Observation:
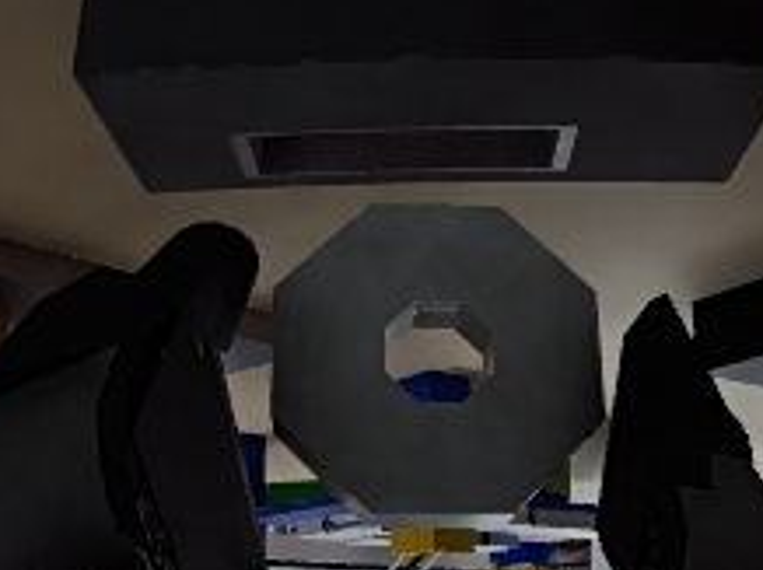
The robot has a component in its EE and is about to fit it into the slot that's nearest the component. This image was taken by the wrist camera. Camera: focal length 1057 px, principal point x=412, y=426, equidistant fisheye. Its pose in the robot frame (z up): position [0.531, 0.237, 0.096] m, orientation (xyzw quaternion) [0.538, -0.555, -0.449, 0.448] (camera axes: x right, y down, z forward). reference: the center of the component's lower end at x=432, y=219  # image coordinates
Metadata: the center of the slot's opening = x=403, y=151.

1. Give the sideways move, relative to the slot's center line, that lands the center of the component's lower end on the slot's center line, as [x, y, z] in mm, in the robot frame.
[-10.3, 3.9, 0.0]
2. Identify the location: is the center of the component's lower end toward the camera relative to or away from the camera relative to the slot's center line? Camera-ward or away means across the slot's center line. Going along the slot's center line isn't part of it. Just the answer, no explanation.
toward
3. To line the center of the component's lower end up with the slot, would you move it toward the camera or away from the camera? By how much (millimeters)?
10.3 mm away
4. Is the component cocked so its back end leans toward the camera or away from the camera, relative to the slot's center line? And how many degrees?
5.2 deg toward
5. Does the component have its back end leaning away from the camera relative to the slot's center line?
no
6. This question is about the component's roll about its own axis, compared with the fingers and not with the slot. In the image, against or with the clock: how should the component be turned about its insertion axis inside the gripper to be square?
against the clock
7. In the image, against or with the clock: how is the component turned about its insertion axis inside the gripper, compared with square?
with the clock
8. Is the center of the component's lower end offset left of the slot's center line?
no
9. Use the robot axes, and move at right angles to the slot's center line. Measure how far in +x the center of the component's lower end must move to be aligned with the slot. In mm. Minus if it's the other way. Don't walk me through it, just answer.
-10.3
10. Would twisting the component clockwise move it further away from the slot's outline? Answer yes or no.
Yes
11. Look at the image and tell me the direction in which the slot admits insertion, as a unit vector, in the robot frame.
[0.00, 0.00, -1.00]
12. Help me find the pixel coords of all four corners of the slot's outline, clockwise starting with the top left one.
x=245, y=136, x=560, y=128, x=551, y=168, x=260, y=174
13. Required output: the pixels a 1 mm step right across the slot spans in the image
6.9
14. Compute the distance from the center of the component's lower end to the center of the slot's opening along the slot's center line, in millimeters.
15.2
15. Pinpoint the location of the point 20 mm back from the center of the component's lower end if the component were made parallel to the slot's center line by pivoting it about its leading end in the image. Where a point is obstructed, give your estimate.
x=435, y=367
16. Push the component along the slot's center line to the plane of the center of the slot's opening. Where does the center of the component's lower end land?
x=430, y=117
